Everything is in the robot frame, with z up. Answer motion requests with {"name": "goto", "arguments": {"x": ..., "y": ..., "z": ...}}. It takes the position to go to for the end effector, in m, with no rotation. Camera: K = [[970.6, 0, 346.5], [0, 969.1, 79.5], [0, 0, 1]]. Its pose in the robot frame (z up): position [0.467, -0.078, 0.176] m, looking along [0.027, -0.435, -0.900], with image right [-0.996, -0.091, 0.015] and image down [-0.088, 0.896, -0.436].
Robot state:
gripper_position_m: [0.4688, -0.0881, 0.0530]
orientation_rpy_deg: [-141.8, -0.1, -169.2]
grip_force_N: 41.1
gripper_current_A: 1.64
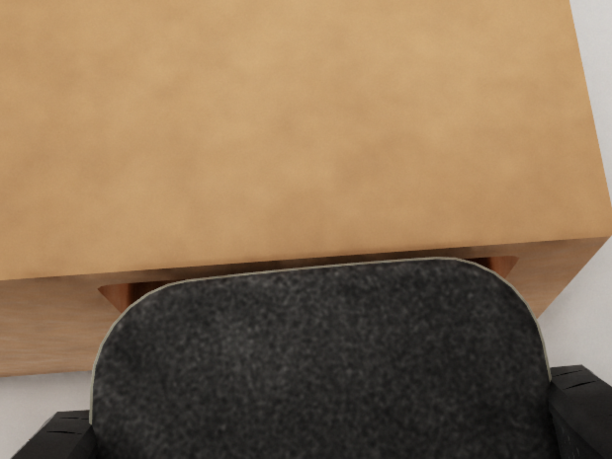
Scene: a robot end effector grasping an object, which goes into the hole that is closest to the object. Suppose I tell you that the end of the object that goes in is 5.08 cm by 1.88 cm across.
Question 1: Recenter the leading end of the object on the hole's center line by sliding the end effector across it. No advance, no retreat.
{"name": "goto", "arguments": {"x": 0.4690, "y": -0.0881, "z": 0.0439}}
